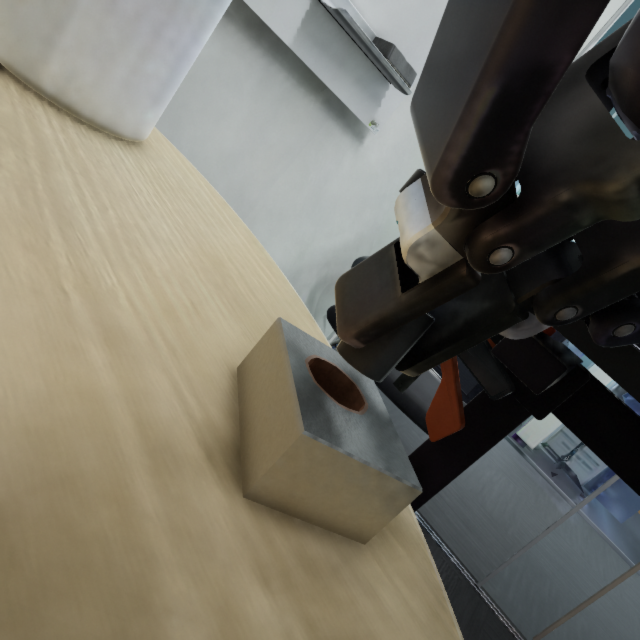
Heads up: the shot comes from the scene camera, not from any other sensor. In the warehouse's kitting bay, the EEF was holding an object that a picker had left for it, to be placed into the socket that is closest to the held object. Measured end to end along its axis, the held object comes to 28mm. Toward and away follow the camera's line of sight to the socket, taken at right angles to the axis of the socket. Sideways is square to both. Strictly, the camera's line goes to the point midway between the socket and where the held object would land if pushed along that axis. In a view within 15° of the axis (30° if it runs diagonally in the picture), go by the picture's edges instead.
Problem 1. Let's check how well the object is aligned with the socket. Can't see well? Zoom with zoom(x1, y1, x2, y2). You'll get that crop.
zoom(280, 330, 390, 440)
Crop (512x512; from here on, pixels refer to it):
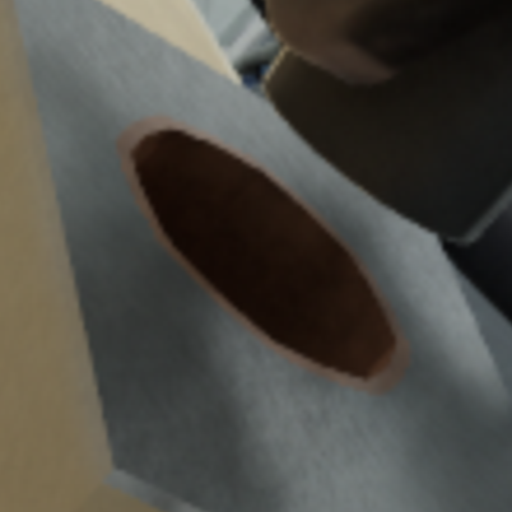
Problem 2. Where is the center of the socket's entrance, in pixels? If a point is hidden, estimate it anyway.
[266, 249]
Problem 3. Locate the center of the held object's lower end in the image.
[366, 161]
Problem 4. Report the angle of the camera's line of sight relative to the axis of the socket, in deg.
69°
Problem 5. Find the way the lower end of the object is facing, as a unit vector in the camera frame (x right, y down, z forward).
[-0.58, 0.80, 0.17]
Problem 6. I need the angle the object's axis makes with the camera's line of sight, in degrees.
79°
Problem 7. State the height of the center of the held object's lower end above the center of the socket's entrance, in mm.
8.4 mm
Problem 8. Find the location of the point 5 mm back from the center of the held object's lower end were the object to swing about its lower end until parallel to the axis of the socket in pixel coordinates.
[421, 102]
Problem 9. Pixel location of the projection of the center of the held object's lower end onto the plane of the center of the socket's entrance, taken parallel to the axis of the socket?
[277, 258]
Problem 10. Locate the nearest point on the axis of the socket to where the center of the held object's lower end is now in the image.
[355, 152]
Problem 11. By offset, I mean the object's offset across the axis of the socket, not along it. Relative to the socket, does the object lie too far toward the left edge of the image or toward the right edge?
It lies too far toward the right edge.
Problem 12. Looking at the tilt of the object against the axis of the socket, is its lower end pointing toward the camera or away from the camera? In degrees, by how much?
Toward, 7°
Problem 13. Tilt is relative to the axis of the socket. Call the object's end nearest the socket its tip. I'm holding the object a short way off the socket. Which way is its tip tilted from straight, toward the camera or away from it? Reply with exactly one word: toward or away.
toward
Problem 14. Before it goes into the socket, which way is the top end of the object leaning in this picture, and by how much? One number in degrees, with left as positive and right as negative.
5°
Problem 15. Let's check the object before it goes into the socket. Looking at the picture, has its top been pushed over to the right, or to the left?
Left
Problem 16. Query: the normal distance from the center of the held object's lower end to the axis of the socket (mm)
0.9 mm
